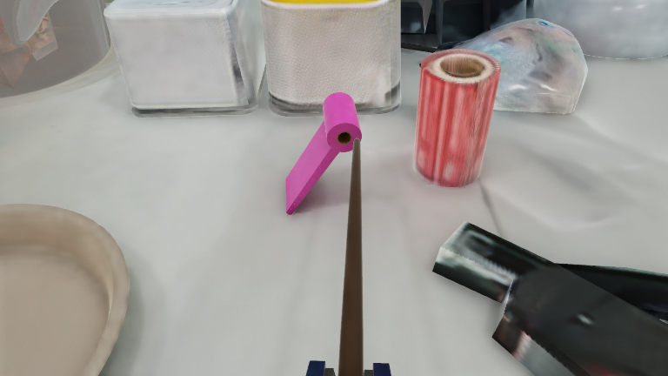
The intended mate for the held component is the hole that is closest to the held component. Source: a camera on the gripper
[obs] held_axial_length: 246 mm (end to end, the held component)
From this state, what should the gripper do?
Swing the held component's back end 6° right and 11° to the far side, pivoting on its leading end. Shift the held component 7.0 mm left and 3.3 mm to the far side. Then slide it straight in.
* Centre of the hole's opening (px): (344, 137)
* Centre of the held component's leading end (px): (356, 140)
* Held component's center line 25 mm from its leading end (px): (356, 159)
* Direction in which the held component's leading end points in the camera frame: [0.05, -0.49, 0.87]
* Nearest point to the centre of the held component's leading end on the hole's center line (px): (346, 147)
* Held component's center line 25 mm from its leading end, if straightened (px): (362, 166)
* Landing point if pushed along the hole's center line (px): (354, 131)
